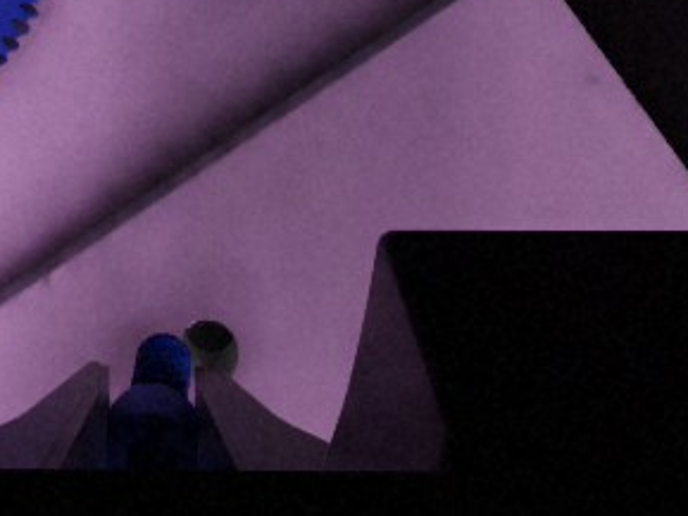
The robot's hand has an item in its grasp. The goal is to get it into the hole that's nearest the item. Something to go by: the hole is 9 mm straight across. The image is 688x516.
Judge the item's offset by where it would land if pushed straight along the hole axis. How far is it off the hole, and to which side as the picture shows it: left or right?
6.4 mm to the left
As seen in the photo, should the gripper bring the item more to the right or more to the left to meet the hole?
It should bring it more to the right.
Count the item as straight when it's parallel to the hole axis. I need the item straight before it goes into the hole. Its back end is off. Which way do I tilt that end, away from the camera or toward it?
Toward the camera.
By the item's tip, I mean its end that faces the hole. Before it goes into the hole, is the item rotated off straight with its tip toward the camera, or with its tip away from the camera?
It's rotated with its tip toward the camera.
